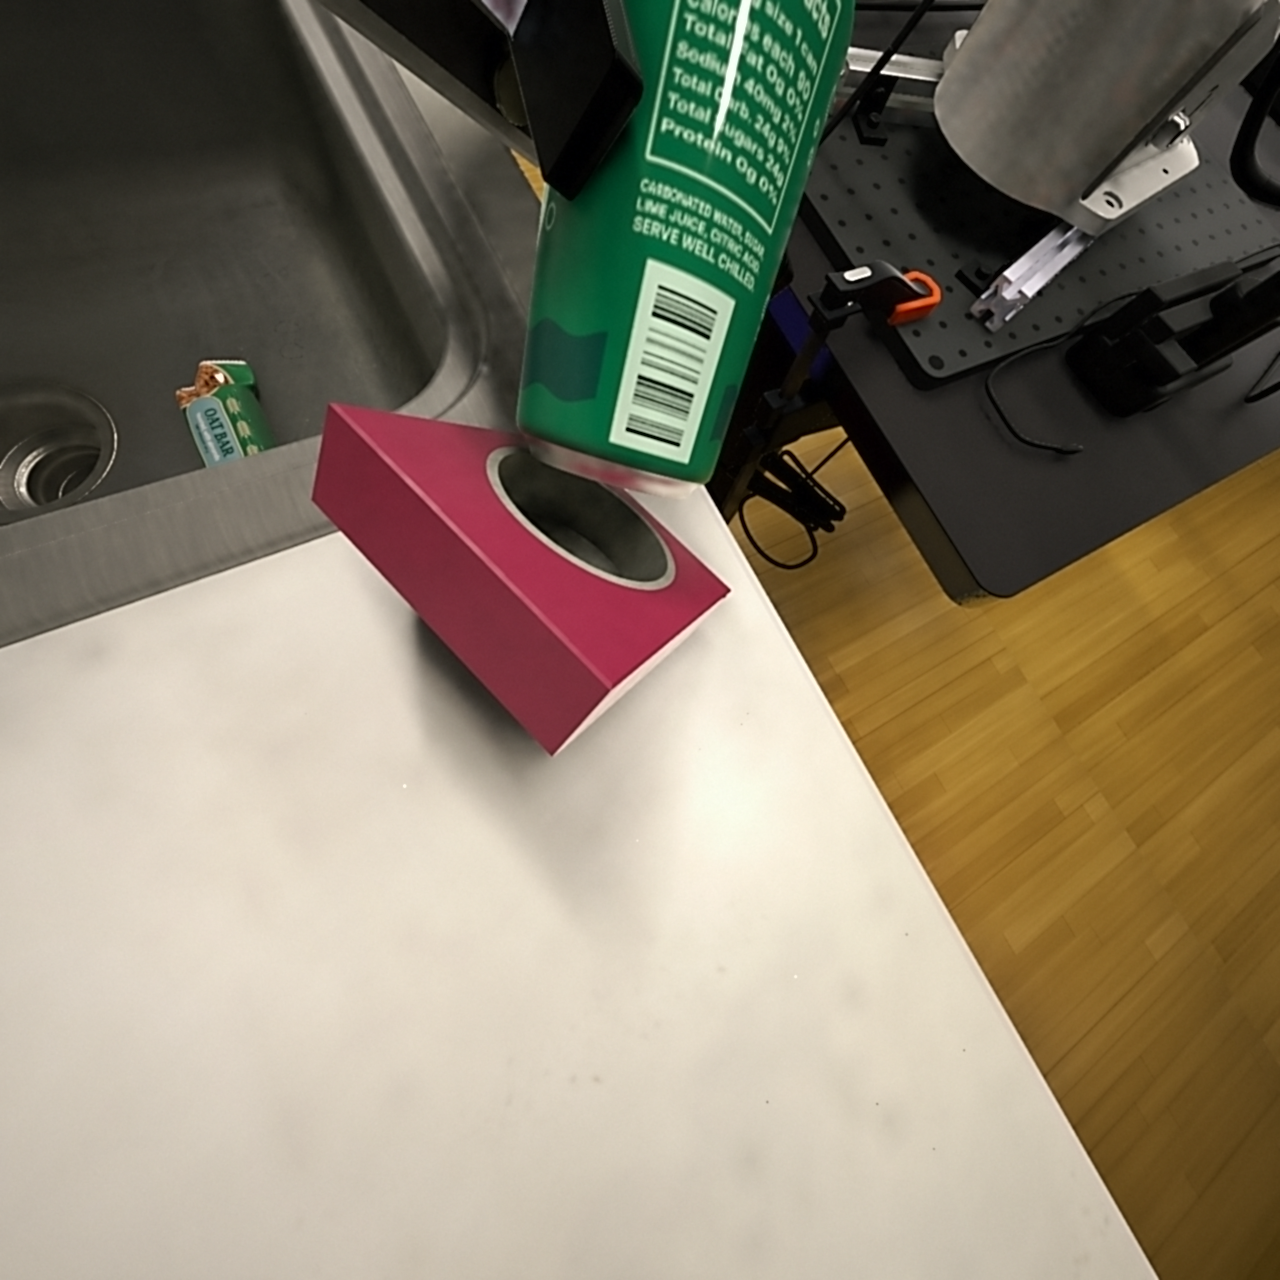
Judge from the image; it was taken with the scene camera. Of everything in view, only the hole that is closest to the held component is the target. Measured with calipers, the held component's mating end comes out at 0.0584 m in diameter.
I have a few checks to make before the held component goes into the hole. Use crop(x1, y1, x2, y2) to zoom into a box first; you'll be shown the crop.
crop(350, 0, 1130, 780)
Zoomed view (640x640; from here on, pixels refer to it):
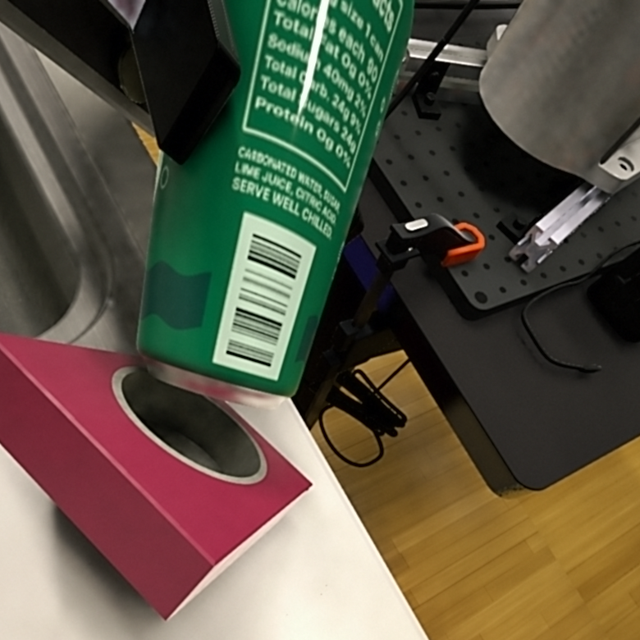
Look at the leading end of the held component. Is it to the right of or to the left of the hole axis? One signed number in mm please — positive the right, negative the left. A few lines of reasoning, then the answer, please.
Leading end at (214, 390), hole at (197, 422)
Gap along the axis ≈ 14.1 mm
Pushed straight in, it lands at (195, 421)
Its miss has a component of 2.3 px to the left
Scale that way ≈ 2.62 px/mm
Offset = 2.3 / 2.62 = 0.9 mm
Answer: -0.9
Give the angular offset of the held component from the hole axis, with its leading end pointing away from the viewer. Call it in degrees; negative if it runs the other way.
-11
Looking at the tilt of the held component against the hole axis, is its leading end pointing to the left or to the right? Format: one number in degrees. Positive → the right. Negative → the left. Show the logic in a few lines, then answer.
Leading end at (214, 390)
50 mm back along its center line: (251, 223)
If it were straight, that would be at (302, 246)
The difference has a component of 59.5 px to the left
At about 3.55 px/mm, that's 59.5 / 3.55 = 16.8 mm
Its rear end leans asin(16.8 / 50) = 20° that way, so its leading end points to the right
Answer: 20
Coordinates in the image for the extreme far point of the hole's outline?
(210, 401)
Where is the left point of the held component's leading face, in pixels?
(148, 372)
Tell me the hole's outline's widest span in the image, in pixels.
164 px
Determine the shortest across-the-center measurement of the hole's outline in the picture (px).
61 px
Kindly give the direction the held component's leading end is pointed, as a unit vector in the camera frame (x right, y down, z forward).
[-0.26, 0.87, 0.42]
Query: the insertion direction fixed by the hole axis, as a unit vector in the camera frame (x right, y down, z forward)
[-0.56, 0.65, 0.52]
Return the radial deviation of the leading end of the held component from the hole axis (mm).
0.9 mm
